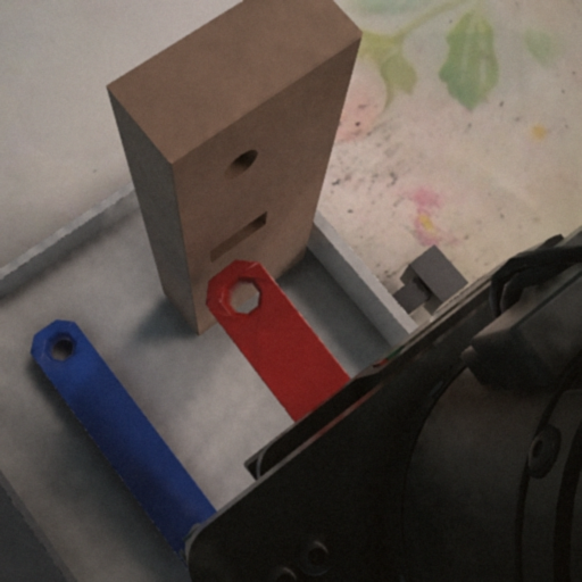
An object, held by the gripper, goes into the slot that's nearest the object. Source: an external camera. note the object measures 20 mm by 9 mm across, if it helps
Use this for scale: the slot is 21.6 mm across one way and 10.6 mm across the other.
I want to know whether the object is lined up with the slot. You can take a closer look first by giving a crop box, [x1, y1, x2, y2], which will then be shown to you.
[90, 170, 360, 440]
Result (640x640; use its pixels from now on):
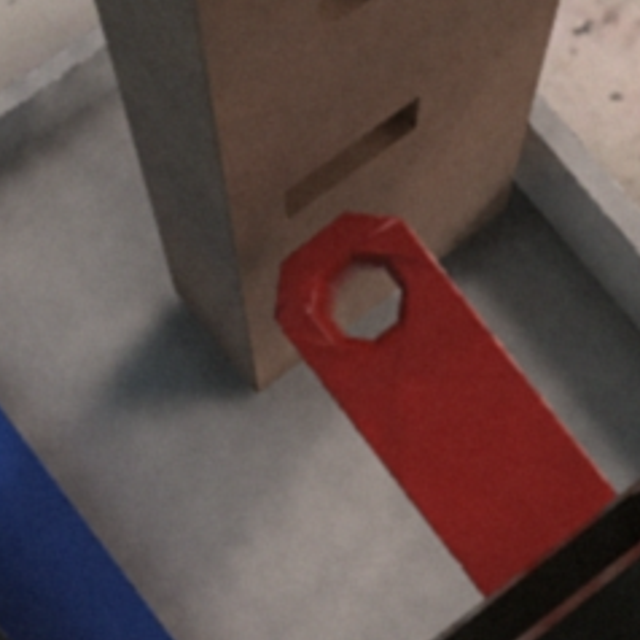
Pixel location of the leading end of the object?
(319, 241)
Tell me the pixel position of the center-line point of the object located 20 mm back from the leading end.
(415, 367)
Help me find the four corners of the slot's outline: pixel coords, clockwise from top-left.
(284, 192), (419, 95), (416, 127), (286, 221)
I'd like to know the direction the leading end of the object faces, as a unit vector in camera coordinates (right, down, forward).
[-0.61, -0.78, 0.16]
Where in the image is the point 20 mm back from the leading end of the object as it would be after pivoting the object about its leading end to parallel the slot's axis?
(418, 364)
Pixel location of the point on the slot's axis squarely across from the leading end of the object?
(386, 199)
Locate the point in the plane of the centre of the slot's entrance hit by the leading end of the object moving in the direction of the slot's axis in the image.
(284, 199)
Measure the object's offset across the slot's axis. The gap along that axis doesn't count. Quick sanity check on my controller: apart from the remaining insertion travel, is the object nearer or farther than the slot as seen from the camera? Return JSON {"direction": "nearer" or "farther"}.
{"direction": "nearer"}
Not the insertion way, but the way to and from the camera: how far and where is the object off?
5.0 mm too close to the camera
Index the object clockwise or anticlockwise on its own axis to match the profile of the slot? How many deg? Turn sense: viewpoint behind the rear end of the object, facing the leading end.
15° clockwise
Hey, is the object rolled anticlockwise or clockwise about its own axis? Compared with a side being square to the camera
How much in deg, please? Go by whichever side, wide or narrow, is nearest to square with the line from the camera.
4° anticlockwise
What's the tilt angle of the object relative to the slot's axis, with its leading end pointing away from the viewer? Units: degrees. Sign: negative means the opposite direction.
-2
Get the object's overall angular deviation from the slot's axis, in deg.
2
